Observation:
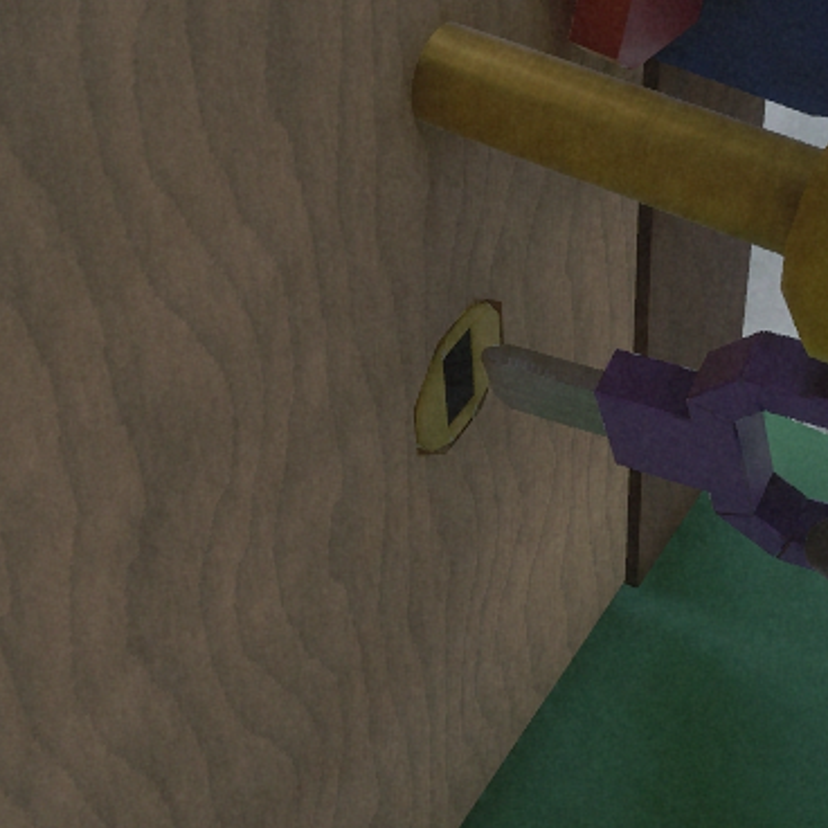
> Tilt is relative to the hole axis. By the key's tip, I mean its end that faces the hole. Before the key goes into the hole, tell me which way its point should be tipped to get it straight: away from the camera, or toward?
Toward
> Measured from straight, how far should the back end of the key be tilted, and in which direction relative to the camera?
4°, away from the camera
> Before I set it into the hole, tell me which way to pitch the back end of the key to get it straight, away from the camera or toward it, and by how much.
Away from the camera by 4°
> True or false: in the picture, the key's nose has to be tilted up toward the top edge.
True
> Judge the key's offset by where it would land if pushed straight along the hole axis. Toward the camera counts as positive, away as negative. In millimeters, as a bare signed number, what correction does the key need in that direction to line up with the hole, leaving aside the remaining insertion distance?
-8.1
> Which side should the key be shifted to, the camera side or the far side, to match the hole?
The far side, 8.1 mm.
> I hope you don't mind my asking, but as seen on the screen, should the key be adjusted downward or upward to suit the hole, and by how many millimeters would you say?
Downward, 2.1 mm
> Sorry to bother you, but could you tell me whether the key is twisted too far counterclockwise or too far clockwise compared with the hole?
Counterclockwise
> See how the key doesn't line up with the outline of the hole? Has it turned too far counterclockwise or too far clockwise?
counterclockwise
